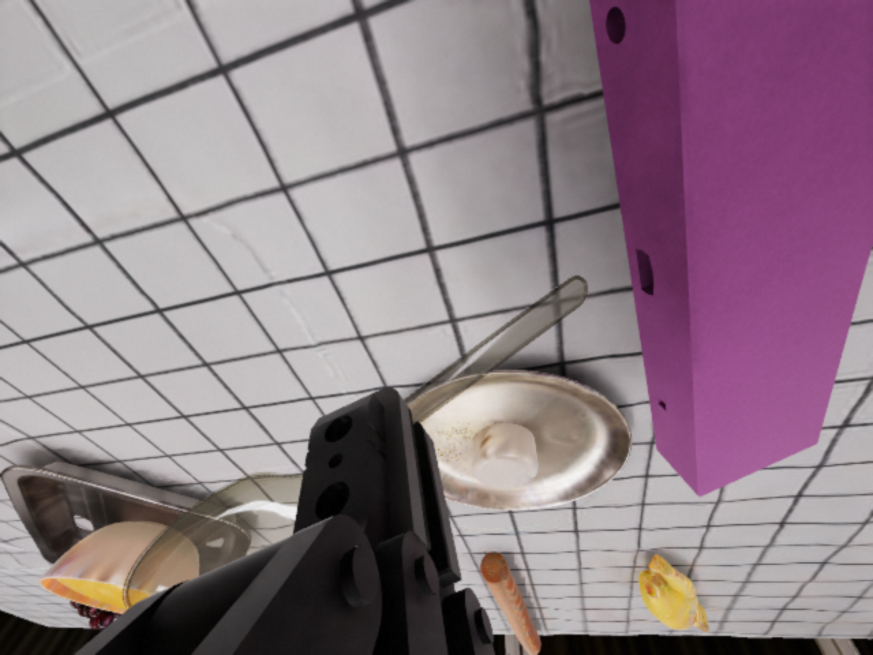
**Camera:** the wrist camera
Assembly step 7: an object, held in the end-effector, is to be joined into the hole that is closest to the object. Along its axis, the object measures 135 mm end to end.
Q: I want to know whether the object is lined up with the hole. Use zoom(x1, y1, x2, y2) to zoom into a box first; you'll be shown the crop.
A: zoom(430, 190, 680, 440)
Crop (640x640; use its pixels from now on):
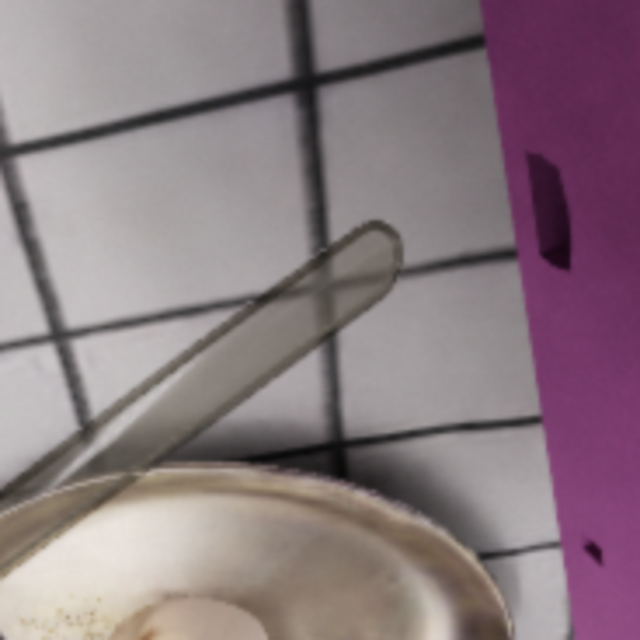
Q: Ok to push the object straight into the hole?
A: No. Tilt the object's tail end 9° toward the top of the picture and 11° to the far side, pivoting on its leading end. Move the object 4.7 mm toward the bottom of the picture. Then push it straight in.
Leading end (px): (401, 241)
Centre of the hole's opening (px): (551, 215)
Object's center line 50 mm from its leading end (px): (34, 508)
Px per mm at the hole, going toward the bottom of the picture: 9.3
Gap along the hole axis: 15.1 mm
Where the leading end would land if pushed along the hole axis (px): (527, 177)
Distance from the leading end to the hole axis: 4.8 mm
